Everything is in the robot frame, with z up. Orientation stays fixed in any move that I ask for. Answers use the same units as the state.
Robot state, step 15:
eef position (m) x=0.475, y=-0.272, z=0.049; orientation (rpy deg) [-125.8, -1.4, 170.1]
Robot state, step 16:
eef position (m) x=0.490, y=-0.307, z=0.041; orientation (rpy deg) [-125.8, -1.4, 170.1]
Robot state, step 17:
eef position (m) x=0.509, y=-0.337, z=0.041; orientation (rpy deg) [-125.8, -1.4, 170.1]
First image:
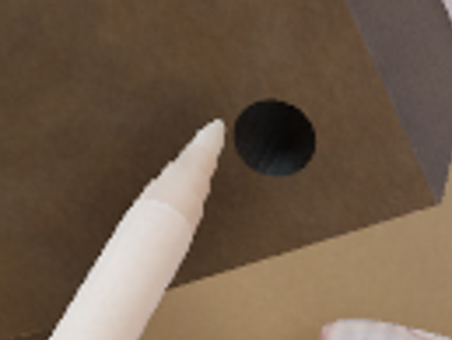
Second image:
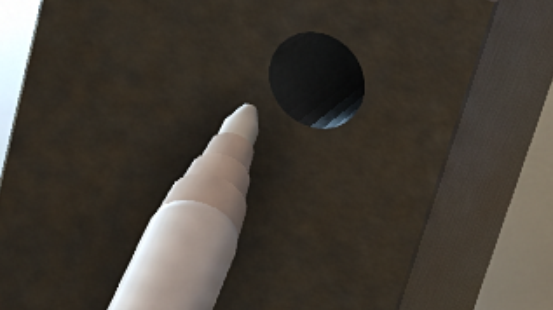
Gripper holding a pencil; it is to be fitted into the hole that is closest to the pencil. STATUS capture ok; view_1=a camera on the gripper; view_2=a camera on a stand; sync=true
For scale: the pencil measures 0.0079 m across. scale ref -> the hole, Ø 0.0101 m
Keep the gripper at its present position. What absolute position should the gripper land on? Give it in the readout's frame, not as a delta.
x=0.509, y=-0.337, z=0.041
